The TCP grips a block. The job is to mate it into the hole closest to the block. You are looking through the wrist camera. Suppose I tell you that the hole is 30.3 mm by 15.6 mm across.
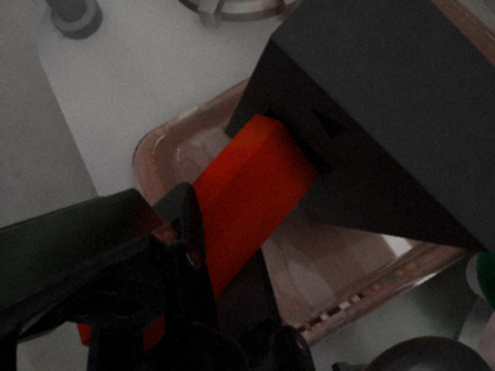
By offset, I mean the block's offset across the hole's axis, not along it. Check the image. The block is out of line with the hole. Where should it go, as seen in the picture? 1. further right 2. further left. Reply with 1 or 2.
1
